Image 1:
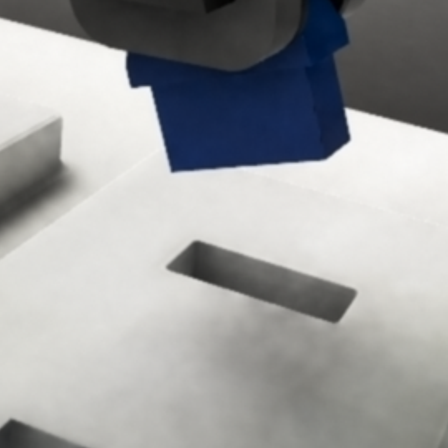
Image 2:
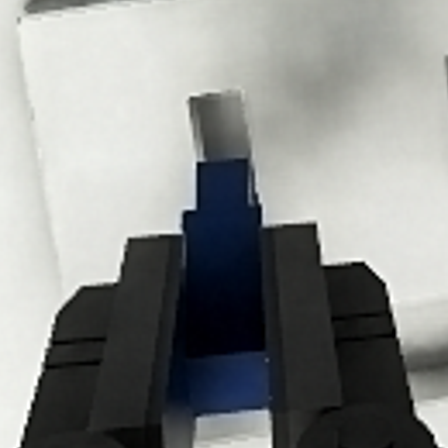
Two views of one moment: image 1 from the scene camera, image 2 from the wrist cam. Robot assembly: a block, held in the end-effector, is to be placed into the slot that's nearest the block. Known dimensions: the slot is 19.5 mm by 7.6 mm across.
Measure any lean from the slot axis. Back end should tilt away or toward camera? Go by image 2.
toward
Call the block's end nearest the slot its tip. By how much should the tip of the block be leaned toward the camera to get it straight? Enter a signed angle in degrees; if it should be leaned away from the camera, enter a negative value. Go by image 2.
-21°
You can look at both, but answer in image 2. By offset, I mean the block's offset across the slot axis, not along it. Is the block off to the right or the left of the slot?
It's off to the right.
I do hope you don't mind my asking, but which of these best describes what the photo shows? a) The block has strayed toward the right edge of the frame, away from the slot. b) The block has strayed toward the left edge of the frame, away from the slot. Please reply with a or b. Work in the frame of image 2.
a
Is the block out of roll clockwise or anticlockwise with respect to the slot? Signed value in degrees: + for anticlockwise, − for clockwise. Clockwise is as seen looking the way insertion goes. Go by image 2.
-5
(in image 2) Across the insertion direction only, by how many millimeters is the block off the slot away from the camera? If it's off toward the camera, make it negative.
+2 mm
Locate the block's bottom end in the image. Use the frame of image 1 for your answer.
x=259, y=156
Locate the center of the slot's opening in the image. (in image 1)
x=262, y=278
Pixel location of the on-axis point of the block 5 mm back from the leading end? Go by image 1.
x=249, y=109
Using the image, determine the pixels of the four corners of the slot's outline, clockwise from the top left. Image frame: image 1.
x=164, y=267, x=195, y=239, x=360, y=289, x=337, y=323
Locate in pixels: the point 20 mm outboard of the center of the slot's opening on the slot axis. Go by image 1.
x=286, y=105
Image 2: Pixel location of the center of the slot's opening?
x=225, y=160
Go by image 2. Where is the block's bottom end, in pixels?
x=227, y=213
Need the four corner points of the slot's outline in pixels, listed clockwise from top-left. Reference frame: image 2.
x=186, y=97, x=241, y=88, x=262, y=222, x=208, y=231
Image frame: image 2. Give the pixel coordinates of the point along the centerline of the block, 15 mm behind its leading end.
x=228, y=305
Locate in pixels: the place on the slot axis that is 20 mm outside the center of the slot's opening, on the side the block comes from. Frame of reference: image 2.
x=220, y=218
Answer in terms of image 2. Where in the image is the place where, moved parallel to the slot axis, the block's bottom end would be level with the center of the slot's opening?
x=229, y=173
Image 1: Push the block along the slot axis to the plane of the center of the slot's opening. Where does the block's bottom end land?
x=244, y=275
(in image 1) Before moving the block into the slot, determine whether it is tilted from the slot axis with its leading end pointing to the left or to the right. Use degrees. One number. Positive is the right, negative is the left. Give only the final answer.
+20
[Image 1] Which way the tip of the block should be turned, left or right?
It should be turned to the left.
